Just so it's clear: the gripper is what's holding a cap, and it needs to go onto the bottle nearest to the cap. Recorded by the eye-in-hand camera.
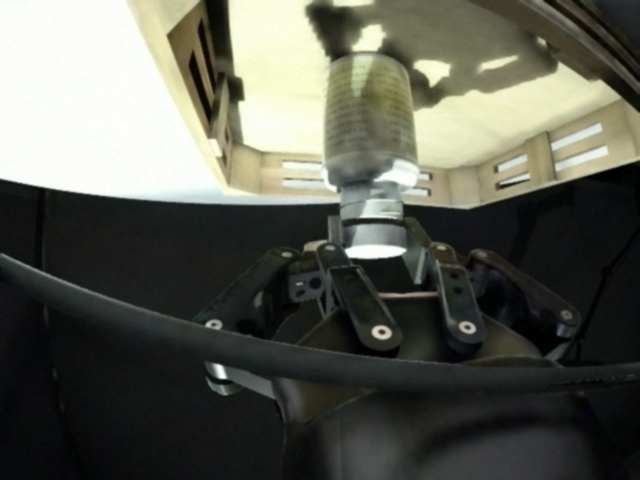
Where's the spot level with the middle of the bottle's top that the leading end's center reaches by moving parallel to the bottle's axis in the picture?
(371, 222)
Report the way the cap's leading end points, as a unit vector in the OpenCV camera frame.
[0.01, -0.98, 0.22]
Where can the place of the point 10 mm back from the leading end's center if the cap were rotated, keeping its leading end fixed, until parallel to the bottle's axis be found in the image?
(371, 250)
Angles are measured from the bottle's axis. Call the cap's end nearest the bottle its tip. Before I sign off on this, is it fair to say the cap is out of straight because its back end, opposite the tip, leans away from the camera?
No
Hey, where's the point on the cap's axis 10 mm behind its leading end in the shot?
(372, 250)
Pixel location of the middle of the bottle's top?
(371, 221)
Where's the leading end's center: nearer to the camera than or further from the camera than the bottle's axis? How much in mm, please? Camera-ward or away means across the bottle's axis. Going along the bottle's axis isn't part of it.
Unclear from this view: probably between 2.0 mm nearer and 15.0 mm further. I'd look again from closer, or from another side.
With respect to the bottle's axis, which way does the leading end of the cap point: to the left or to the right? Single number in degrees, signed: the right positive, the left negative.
-1
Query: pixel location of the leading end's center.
(371, 233)
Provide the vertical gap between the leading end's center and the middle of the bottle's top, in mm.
5.8 mm
